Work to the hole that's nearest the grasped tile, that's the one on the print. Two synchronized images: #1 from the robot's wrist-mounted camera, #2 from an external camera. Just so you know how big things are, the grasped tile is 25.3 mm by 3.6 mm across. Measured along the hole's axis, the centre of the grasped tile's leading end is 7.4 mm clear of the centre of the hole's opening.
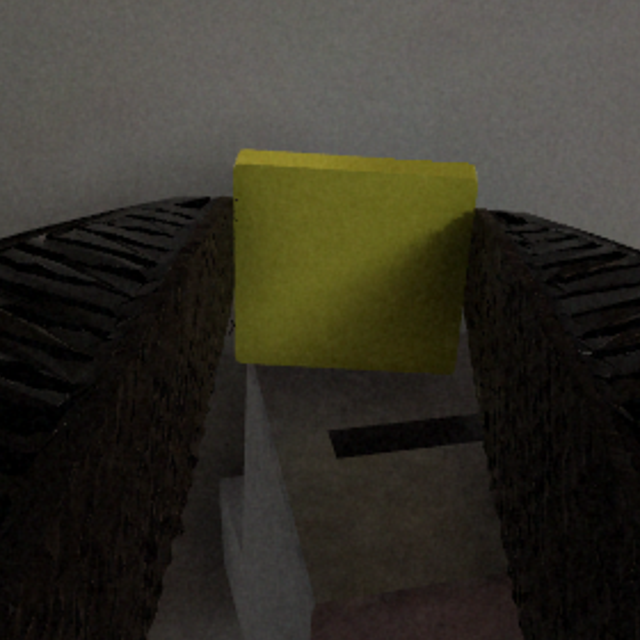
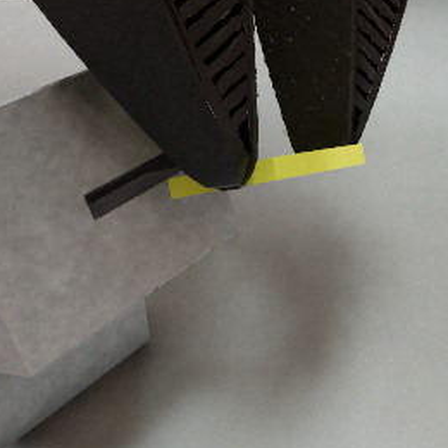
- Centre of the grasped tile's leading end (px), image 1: [346, 359]
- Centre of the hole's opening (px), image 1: [441, 431]
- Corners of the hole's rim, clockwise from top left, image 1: [327, 430], [536, 406], [552, 432], [336, 458]
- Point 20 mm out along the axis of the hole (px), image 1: [462, 287]
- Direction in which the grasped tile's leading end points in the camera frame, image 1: [-0.07, 0.88, 0.48]
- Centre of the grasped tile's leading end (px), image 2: [216, 180]
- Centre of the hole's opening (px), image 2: [141, 178]
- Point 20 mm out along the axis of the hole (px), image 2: [216, 165]
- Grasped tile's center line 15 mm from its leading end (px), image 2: [276, 169]
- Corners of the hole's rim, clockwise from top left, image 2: [83, 195], [183, 141], [192, 164], [94, 221]
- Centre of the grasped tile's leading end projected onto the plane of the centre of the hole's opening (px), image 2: [190, 185]
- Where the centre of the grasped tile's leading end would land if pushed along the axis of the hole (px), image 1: [341, 410]
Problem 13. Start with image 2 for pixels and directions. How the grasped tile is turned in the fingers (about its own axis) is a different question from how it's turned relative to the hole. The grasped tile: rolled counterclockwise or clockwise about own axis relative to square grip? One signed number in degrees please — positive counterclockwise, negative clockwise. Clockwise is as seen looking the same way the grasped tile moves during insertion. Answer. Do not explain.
-1
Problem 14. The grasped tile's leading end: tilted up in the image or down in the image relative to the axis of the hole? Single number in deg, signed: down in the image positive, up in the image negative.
1
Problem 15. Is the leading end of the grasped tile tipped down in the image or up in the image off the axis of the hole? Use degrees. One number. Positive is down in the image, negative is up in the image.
1
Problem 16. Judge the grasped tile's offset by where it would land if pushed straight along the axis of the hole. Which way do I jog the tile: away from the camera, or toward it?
toward
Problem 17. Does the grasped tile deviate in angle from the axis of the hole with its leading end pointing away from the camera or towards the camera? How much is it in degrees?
1° towards
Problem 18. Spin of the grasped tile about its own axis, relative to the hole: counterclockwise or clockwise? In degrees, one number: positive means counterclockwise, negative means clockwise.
-16
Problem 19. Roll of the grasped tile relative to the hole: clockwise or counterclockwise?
Clockwise
